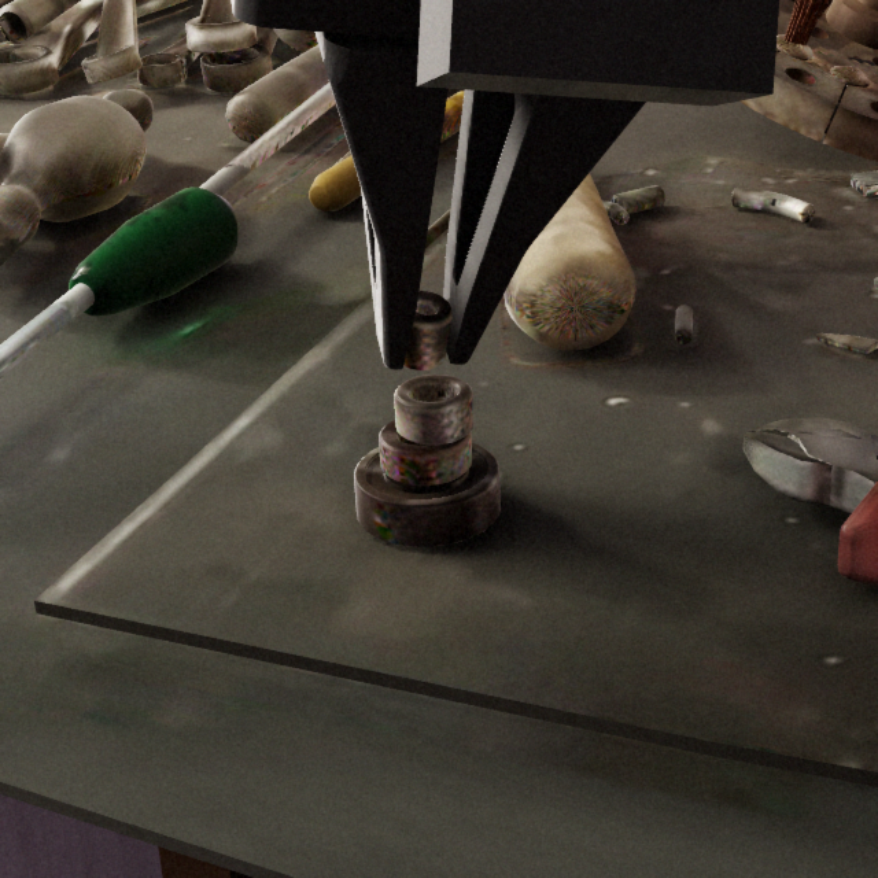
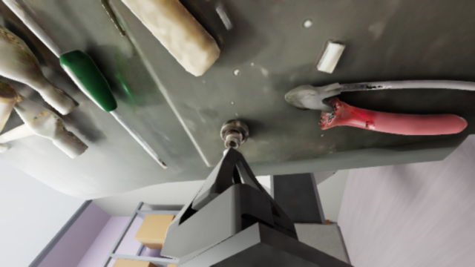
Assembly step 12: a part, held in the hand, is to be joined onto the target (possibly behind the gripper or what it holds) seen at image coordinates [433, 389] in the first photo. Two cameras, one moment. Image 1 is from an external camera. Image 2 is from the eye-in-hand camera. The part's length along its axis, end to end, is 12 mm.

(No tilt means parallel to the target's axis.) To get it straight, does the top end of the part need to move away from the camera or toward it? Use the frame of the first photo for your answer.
Away
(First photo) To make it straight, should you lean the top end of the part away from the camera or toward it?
away
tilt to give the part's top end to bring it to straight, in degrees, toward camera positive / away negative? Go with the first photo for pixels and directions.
-14°
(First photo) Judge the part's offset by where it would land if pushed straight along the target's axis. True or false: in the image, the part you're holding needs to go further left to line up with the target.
False
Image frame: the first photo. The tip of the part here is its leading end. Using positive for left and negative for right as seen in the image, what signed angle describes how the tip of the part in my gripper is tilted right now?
10°
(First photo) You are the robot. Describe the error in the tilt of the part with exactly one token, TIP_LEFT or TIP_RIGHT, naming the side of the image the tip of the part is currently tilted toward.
TIP_LEFT
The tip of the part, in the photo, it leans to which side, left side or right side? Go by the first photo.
left
